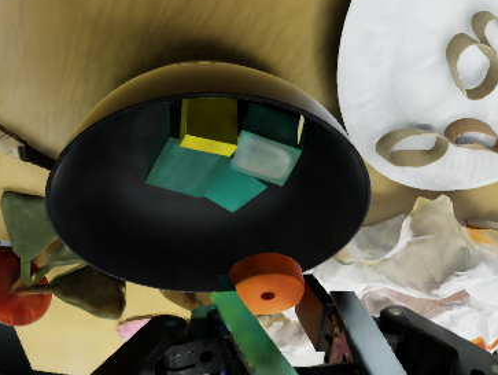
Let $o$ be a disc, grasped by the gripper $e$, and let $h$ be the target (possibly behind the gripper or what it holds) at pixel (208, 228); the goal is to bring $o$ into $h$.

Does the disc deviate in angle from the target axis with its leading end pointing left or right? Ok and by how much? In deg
right, 1°

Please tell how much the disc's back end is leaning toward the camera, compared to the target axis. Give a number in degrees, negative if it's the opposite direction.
9

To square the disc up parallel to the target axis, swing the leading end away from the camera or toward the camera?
toward

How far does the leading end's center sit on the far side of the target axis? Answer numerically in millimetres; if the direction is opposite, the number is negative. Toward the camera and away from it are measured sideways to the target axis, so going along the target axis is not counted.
-1.8

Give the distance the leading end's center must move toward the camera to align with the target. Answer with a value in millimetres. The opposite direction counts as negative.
-1.8

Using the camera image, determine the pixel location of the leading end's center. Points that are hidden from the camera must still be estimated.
(264, 276)

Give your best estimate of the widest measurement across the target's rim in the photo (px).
316 px

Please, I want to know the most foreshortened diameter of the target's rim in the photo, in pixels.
193 px

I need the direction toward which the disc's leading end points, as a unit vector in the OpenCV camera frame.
[0.03, -0.79, 0.62]

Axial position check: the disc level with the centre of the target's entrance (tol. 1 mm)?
no

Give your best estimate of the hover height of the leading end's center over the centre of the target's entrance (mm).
30.9 mm

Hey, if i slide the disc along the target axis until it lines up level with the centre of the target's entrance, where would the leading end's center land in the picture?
(258, 222)

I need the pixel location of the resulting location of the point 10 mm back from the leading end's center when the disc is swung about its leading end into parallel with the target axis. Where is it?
(267, 295)
